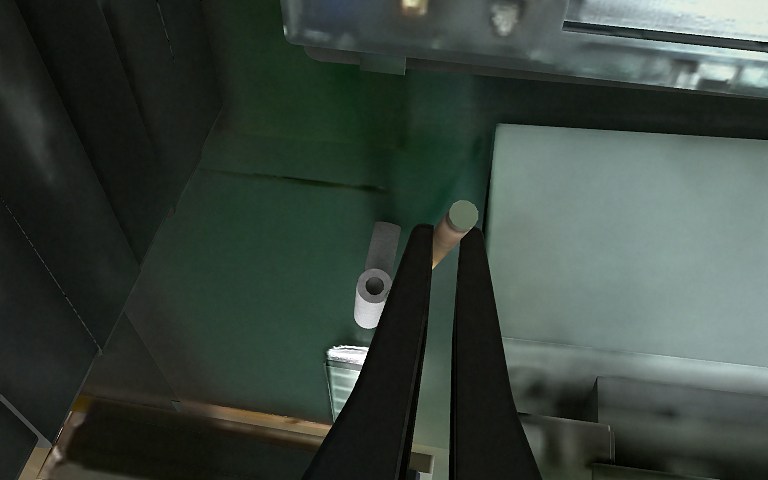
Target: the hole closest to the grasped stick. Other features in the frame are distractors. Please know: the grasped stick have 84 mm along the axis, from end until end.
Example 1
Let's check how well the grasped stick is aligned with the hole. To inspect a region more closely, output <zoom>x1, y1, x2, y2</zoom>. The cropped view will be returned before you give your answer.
<zoom>330, 260, 440, 370</zoom>
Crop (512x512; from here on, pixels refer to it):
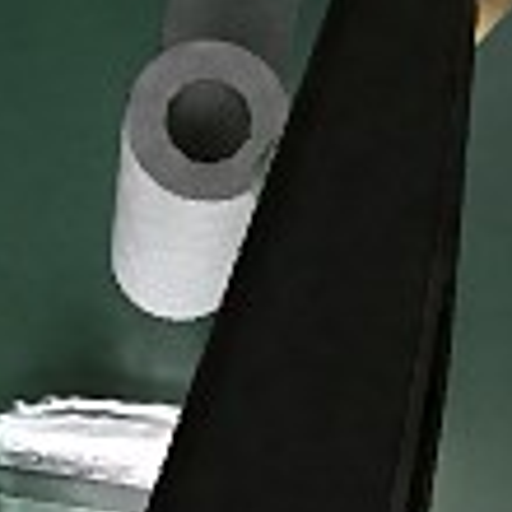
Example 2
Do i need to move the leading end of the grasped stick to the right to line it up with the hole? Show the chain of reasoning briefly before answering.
Leading end at (288, 184), hole at (208, 120)
Gap along the axis ≈ 12.2 mm
Pushed straight in, it lands at (274, 221)
Its miss has a component of 66.1 px to the right
Scale that way ≈ 15.58 px/mm
Offset = 66.1 / 15.58 = 4.2 mm
=> no
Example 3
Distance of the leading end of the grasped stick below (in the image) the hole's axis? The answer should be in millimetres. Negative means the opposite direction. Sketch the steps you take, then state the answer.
Leading end at (288, 184), hole at (208, 120)
Gap along the axis ≈ 12.2 mm
Pushed straight in, it lands at (274, 221)
Its miss has a component of 100.0 px toward the bottom of the picture
Scale that way ≈ 15.34 px/mm
Offset = 100.0 / 15.34 = 6.5 mm
=> 6.5
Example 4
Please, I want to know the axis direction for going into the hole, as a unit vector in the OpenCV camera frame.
[-0.06, 0.28, 0.96]
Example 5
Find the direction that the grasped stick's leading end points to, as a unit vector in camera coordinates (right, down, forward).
[-0.12, 0.25, 0.96]
